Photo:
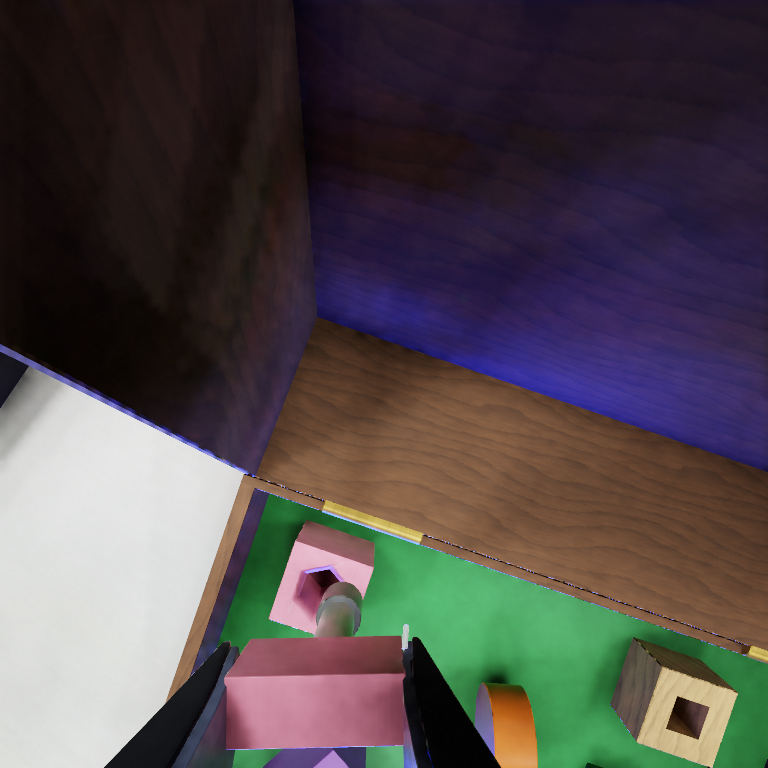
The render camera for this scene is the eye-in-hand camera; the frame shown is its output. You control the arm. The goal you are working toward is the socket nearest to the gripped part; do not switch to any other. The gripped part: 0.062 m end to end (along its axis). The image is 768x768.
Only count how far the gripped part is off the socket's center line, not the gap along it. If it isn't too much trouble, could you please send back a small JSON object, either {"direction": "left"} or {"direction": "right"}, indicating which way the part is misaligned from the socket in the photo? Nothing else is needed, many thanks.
{"direction": "right"}
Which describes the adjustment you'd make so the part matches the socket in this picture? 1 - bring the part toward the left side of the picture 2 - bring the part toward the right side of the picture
1
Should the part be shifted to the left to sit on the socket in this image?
Yes
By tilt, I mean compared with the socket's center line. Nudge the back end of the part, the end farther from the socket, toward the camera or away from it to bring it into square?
Away from it
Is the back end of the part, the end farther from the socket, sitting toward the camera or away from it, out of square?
Toward the camera
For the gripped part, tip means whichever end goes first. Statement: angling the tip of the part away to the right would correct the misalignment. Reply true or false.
false
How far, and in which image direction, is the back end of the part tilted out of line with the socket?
2° to the left
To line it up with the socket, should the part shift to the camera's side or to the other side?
the other side
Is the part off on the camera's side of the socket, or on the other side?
the camera's side
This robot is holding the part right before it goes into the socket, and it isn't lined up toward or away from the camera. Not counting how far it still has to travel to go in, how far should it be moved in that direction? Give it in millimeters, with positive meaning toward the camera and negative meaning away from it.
-6.3 mm
